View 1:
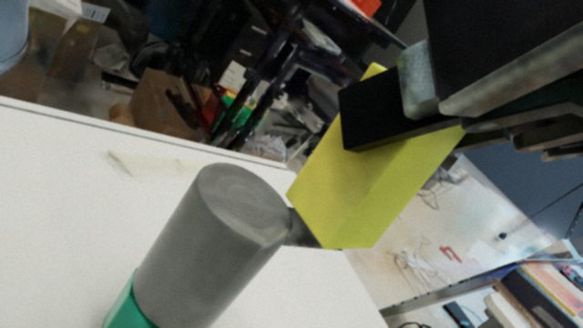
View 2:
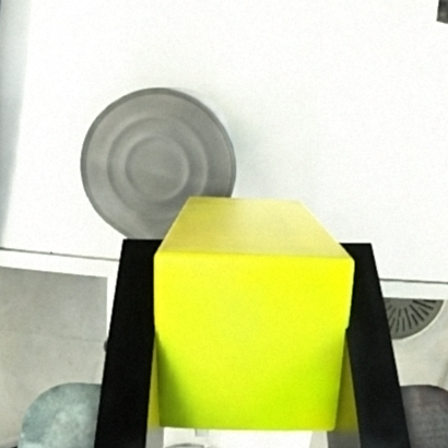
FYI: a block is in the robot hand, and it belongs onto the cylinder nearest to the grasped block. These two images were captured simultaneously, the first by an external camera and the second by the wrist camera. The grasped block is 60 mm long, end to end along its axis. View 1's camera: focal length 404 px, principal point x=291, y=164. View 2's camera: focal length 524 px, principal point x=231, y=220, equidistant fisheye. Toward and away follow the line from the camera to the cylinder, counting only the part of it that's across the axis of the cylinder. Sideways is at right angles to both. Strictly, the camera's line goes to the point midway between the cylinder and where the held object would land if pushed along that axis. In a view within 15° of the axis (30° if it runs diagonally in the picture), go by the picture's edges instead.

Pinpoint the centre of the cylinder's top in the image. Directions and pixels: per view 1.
x=247, y=201

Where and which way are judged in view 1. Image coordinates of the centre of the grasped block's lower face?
x=327, y=222

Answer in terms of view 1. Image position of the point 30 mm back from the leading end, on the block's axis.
x=371, y=163

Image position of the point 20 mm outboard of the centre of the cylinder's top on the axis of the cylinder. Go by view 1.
x=274, y=164

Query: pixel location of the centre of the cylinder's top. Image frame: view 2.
x=155, y=170

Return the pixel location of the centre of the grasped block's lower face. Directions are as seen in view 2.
x=243, y=253

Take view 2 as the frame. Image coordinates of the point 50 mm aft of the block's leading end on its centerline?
x=249, y=325

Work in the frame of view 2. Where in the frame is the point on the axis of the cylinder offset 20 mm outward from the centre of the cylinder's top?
x=144, y=185

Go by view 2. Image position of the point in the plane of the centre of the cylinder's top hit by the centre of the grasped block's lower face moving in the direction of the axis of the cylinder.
x=241, y=241

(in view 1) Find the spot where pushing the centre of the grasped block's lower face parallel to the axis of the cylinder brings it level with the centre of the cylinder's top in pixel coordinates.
x=311, y=240

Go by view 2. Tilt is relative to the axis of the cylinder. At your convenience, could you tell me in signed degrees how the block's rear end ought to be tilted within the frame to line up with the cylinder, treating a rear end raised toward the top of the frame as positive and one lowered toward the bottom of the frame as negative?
-5°

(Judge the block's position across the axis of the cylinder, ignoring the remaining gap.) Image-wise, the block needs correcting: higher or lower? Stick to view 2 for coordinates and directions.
Higher

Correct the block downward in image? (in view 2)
No

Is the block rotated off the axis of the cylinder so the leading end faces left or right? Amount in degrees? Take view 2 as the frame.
Right, 1°

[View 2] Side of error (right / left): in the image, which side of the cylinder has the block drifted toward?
Right

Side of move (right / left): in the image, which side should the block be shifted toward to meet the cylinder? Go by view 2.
Left

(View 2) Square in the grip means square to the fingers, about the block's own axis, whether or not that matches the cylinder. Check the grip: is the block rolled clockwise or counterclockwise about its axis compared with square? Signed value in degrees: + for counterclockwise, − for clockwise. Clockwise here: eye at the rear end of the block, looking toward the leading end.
-1
